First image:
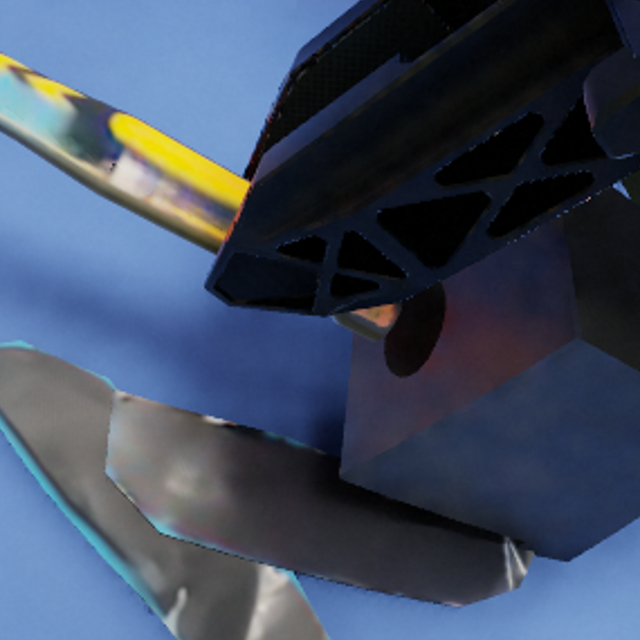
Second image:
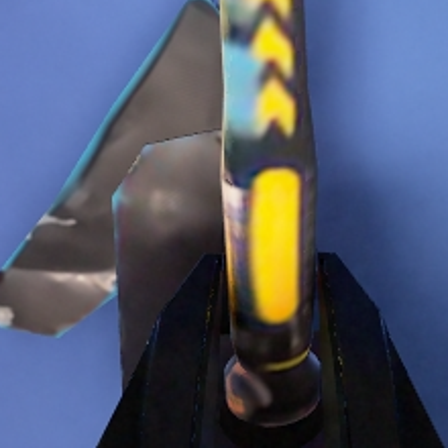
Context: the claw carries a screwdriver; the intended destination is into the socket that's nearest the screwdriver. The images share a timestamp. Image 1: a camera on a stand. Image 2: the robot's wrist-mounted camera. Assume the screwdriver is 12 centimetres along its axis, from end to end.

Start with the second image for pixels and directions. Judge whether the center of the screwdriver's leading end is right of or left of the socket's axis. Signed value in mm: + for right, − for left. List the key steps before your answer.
Leading end at (273, 395), socket at (273, 412)
Gap along the axis ≈ 8.7 mm
Pushed straight in, it lands at (275, 424)
Its miss has a component of 0.5 px right
Scale that way ≈ 4.89 px/mm
Offset = 0.5 / 4.89 = 0.1 mm
=> 0.1
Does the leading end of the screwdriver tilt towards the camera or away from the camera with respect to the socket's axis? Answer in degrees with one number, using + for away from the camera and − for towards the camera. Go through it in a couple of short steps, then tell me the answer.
If it were straight, the screwdriver would be seen about 37° from end-on
It's seen about 40° from end-on
Its tail end leans 40 - 37 = 3° away from the camera, so its leading end points towards the camera
=> -3
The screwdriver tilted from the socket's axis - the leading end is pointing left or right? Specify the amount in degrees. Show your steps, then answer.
Leading end at (273, 395)
50 mm back along its center line: (267, 187)
If it were straight, that would be at (261, 194)
The difference has a component of 6.7 px right
At about 5.96 px/mm, that's 6.7 / 5.96 = 1.1 mm
Its tail end leans asin(1.1 / 50) = 1° that way, so its leading end points left
=> 1° left
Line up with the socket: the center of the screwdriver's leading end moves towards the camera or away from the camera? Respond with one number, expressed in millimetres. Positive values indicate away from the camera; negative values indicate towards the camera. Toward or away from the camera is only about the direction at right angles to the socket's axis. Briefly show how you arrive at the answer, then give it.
The second image: leading end at (273, 395), socket at (273, 412)
The first image: leading end at (386, 297), socket at (414, 325)
Let g be the gap along the axis, d the offset away from the second image's camera, and s the offset to the right in the second image
s ≈ 0.1 mm
In the second image it looks 2.9 mm out along the axis: 0.59 g + 0.81 d = 2.9
In the first image it looks 6.7 mm out along the axis: 0.87 g + 0.33 d + 0.37 s = 6.7
Solving: g = 8.7 mm, d = -2.8 mm
=> 2.8
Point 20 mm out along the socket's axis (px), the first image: (326, 280)
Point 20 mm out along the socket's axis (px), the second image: (269, 344)
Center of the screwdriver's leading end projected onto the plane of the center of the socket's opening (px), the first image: (423, 317)
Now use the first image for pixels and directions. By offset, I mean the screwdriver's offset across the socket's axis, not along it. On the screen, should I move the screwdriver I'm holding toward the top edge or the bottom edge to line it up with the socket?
bottom
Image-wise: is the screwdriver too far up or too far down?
Too far up
